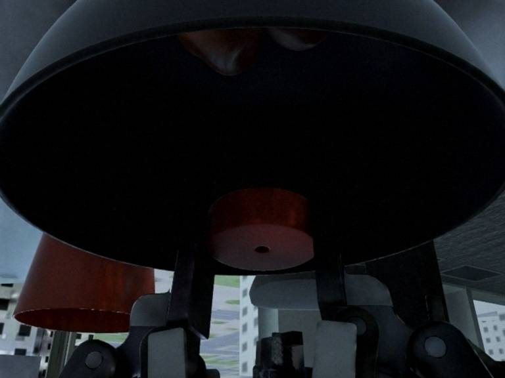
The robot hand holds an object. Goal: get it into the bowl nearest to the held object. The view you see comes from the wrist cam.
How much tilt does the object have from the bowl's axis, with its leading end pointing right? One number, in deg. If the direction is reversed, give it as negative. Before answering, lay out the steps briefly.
Leading end at (262, 215)
10 mm back along its center line: (262, 241)
If it were straight, that would be at (263, 242)
The difference has a component of 0.6 px left
At about 2.96 px/mm, that's 0.6 / 2.96 = 0.2 mm
Its back end leans asin(0.2 / 10) = 1° that way, so its leading end points right
Final answer: 1
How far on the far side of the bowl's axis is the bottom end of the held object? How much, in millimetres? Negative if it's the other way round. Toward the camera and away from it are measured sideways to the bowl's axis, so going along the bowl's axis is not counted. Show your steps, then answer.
Leading end at (262, 215), bowl at (255, 205)
Gap along the axis ≈ 4.0 mm
Pushed straight in, it lands at (262, 205)
Its miss has a component of 0.5 px toward the camera
Scale that way ≈ 1.18 px/mm
Offset = 0.5 / 1.18 = 0.4 mm
Final answer: -0.4
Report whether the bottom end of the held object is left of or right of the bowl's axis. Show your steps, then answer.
Leading end at (262, 215), bowl at (255, 205)
Gap along the axis ≈ 4.0 mm
Pushed straight in, it lands at (262, 205)
Its miss has a component of 6.9 px right
Scale that way ≈ 2.83 px/mm
Offset = 6.9 / 2.83 = 2.4 mm
Final answer: Right
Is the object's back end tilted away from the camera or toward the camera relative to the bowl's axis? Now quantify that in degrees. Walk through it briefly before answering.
If it were straight, the object would be seen about 67° from end-on
It's seen about 61° from end-on
Its back end leans 67 - 61 = 6° toward the camera, so its leading end points away from the camera
Final answer: Toward, 6°
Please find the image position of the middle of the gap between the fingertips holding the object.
(262, 219)
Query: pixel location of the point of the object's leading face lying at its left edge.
(208, 215)
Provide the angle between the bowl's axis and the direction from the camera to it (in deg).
65°
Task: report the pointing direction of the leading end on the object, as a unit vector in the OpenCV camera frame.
[0.02, -0.84, 0.54]
